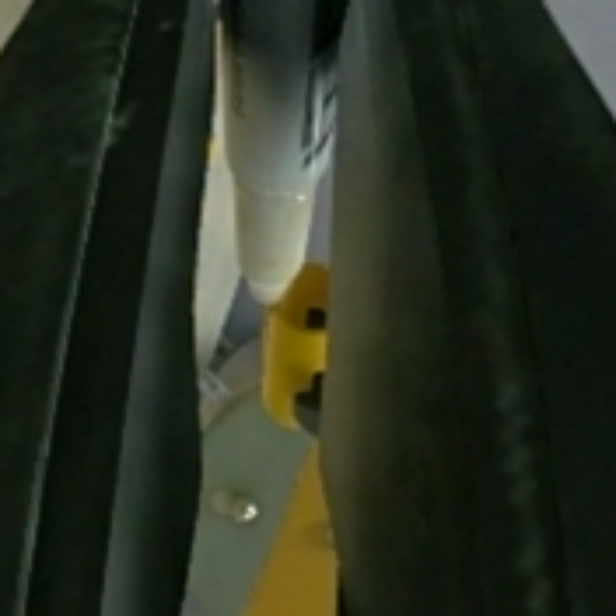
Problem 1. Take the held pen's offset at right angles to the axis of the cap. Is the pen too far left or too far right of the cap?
left

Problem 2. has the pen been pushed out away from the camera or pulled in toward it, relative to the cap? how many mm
pulled in toward the camera, 2.0 mm

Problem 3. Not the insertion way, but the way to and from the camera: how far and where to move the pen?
2.0 mm farther from the camera
